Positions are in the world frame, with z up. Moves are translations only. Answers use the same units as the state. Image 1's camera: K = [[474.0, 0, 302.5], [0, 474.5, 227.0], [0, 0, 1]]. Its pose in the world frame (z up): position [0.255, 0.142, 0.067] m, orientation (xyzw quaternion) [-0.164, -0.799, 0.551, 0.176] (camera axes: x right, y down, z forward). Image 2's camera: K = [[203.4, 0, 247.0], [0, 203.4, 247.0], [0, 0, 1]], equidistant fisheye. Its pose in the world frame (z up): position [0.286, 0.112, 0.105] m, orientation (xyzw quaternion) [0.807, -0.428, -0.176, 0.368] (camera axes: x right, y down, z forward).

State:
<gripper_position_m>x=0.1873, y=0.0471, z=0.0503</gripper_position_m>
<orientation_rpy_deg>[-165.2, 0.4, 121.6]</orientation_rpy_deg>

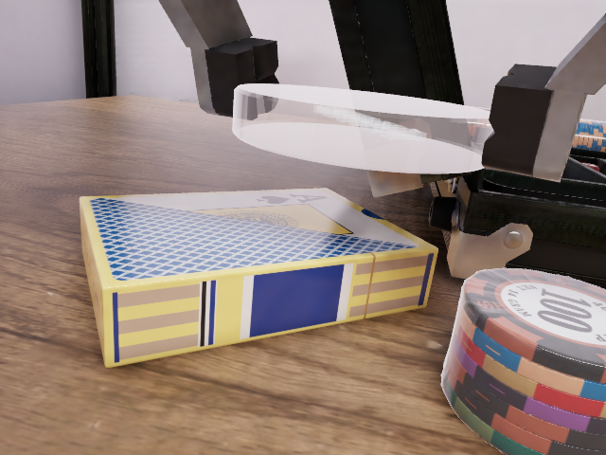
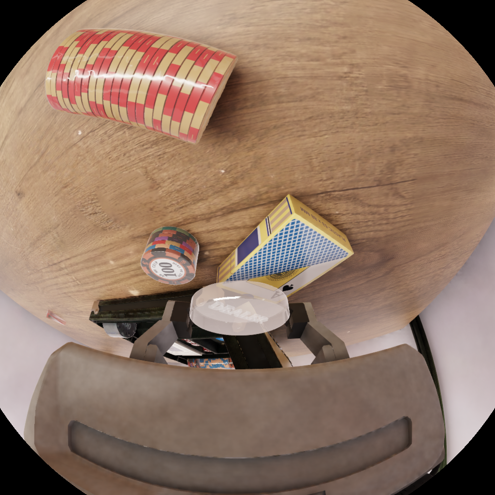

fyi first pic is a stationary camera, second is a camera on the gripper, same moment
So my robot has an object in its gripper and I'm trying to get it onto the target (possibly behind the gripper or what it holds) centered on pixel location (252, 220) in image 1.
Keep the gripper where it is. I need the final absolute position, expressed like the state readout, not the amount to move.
x=0.1873, y=0.0471, z=0.0503
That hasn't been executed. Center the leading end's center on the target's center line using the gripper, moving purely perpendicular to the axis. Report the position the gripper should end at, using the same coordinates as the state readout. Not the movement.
x=0.2007, y=0.0165, z=0.0503
